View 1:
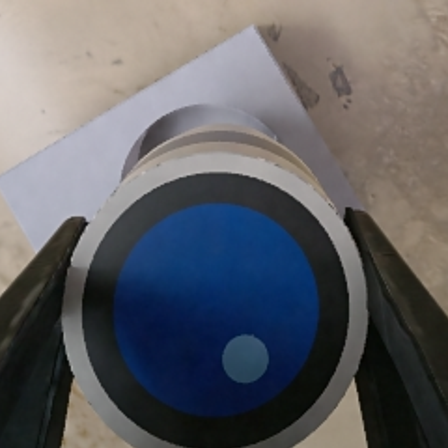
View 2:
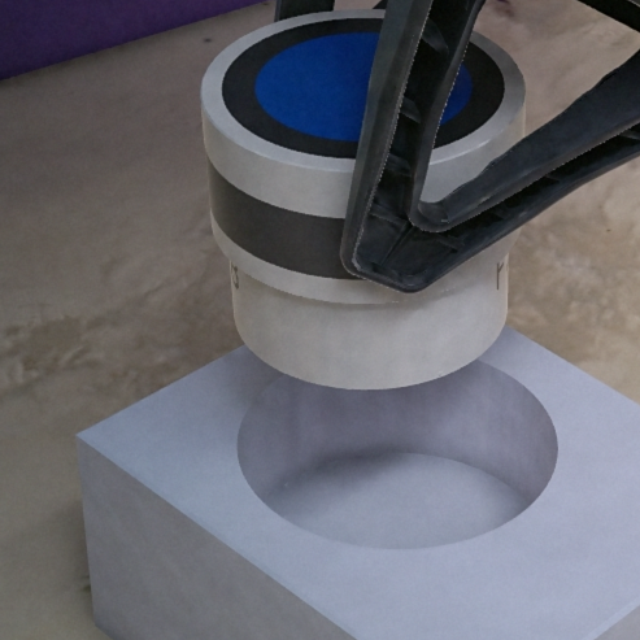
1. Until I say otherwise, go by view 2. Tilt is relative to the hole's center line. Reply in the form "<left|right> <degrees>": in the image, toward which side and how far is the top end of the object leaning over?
left 2
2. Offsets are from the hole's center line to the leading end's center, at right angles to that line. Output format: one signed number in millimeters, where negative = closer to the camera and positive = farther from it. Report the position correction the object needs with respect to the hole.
-4.8
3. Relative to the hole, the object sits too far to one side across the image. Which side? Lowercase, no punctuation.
left
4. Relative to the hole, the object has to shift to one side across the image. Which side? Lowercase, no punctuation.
right
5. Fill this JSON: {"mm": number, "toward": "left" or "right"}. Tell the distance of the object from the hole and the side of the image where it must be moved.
{"mm": 5.3, "toward": "right"}
